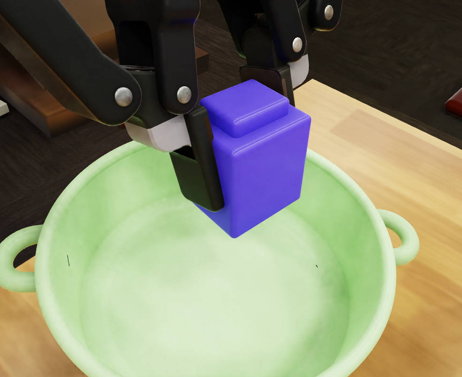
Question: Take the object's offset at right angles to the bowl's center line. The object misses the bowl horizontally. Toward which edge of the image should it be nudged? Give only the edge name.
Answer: left
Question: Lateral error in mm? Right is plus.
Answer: 7.0 mm
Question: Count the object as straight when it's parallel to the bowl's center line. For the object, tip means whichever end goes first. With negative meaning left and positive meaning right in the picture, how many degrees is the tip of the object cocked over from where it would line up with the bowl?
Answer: 4.1°
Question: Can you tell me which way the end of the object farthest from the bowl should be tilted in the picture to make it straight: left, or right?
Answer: Right
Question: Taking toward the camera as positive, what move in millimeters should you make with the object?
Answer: -2.9 mm
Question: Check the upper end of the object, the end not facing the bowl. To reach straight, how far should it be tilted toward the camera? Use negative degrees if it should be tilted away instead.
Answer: 2.8°
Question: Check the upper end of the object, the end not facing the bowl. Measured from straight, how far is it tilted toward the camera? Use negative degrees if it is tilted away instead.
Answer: -2.8°
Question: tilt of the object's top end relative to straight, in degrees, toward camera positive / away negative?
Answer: -2.8°
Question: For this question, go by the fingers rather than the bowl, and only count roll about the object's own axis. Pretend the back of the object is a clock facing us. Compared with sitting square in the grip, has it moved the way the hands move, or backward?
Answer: It has moved the way the hands move, 2.7°.
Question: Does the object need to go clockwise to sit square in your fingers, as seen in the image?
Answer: No
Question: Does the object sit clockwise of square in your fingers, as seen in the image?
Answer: Yes
